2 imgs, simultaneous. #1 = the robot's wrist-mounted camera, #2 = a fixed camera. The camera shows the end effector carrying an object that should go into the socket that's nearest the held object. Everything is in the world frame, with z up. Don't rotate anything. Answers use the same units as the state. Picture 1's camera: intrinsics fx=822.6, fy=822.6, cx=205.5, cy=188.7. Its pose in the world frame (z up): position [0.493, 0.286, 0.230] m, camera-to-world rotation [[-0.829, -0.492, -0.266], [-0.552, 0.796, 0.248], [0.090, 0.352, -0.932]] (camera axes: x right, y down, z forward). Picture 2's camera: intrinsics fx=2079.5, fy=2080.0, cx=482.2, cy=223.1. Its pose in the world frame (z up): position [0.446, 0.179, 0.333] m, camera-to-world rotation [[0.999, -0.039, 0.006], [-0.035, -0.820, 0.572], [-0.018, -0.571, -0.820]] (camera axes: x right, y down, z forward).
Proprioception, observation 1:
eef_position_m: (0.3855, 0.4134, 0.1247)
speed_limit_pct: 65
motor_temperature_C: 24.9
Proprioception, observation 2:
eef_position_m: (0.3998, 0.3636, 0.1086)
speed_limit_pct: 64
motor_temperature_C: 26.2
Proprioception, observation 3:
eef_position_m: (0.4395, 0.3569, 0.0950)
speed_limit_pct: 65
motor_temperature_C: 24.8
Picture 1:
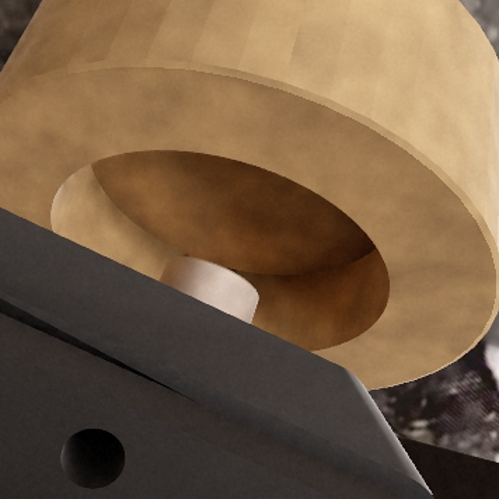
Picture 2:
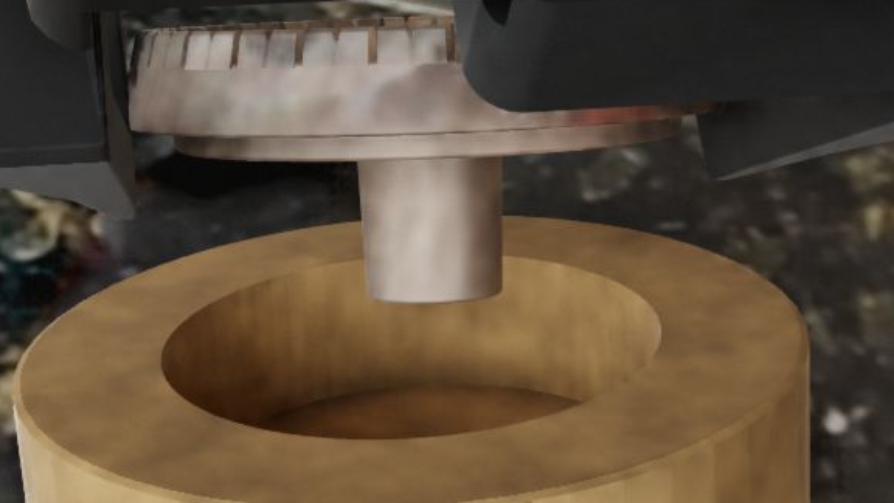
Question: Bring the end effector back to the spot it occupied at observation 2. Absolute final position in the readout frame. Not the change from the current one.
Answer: (0.3998, 0.3636, 0.1086)

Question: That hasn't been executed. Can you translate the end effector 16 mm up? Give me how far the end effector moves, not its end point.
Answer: (0.0000, 0.0000, 0.0160)
